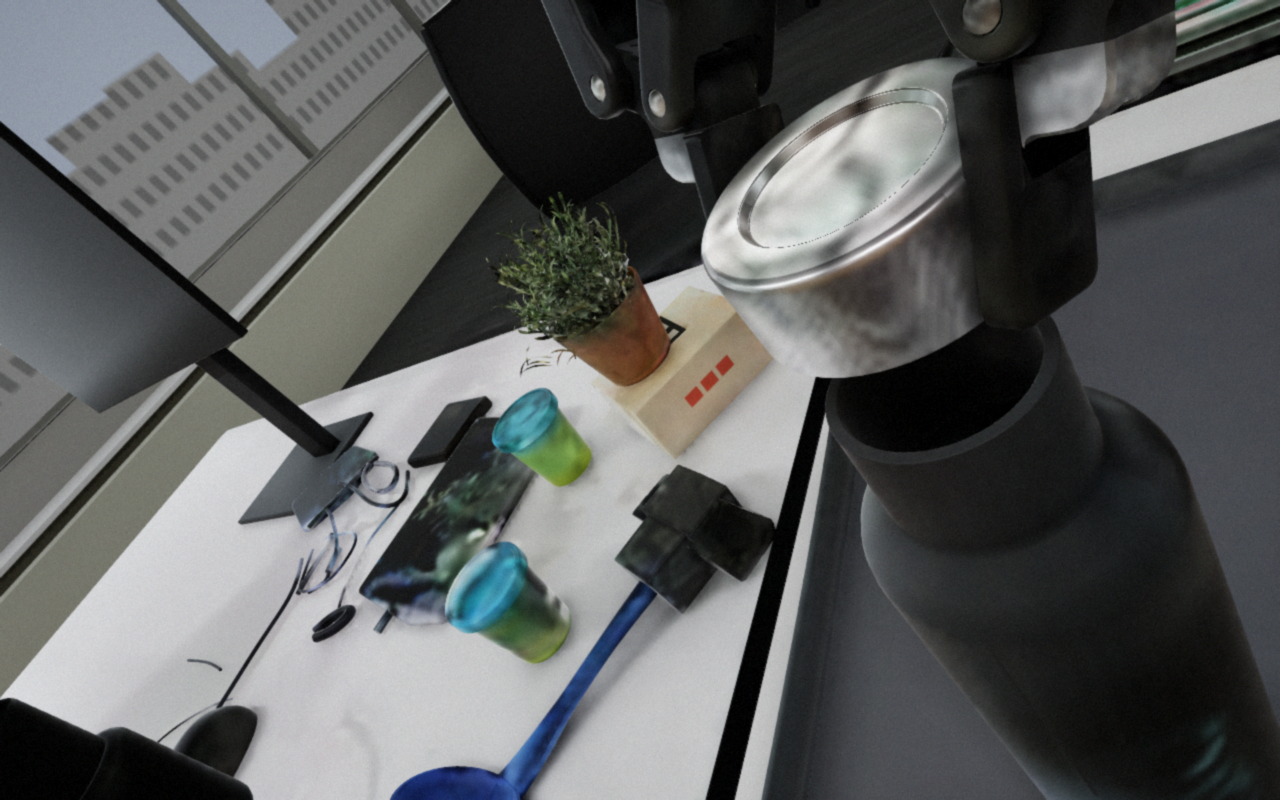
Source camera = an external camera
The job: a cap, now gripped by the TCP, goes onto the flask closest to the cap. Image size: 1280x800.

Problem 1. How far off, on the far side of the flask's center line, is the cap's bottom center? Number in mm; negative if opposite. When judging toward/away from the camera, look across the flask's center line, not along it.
0
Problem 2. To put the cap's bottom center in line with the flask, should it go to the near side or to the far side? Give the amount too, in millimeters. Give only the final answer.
0 mm
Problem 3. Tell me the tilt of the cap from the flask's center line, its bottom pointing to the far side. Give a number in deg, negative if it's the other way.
2
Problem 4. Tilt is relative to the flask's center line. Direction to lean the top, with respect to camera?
Away from the camera.
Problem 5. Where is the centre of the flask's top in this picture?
[932, 370]
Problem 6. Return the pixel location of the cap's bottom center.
[892, 263]
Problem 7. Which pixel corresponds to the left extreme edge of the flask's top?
[825, 423]
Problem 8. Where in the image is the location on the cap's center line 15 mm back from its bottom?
[856, 202]
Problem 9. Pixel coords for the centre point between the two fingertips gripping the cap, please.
[889, 316]
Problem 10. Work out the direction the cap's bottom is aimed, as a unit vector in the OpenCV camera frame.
[0.60, 0.61, 0.52]
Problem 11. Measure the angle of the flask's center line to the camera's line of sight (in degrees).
50
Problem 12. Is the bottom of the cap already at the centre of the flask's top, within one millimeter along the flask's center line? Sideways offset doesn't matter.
no
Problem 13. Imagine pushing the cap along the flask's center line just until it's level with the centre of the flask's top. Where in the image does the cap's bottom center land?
[948, 364]
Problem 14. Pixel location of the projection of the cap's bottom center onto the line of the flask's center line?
[875, 270]
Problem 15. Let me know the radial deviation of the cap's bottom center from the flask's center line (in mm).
3
